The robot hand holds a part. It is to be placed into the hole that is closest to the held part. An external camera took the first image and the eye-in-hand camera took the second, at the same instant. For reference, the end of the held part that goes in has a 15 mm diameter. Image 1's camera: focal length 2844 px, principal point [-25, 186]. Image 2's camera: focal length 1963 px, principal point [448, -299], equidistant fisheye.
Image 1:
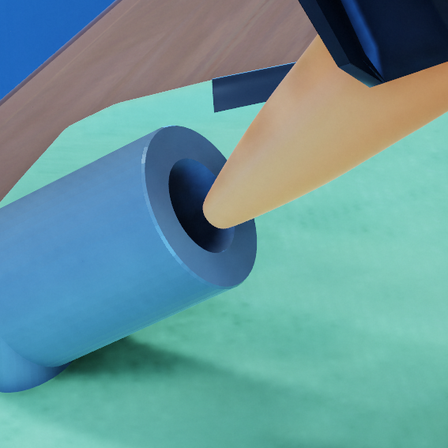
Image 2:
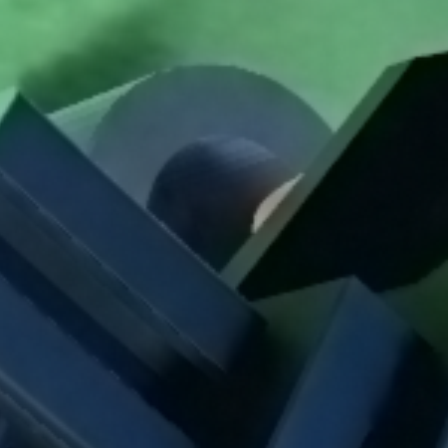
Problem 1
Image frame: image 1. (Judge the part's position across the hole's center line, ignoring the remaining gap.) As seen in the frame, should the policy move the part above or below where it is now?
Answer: Above
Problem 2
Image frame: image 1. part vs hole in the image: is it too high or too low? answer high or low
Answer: low
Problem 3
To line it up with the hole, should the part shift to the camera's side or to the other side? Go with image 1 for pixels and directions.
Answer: the other side
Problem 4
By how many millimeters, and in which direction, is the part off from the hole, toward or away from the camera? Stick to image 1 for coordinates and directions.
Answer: 1.9 mm toward the camera
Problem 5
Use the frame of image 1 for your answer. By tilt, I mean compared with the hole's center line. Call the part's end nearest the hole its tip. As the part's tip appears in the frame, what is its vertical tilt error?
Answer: Tip tilted down
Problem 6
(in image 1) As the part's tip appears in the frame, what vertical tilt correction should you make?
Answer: Tip tilted up
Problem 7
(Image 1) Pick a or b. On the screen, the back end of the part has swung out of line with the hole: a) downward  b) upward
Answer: b
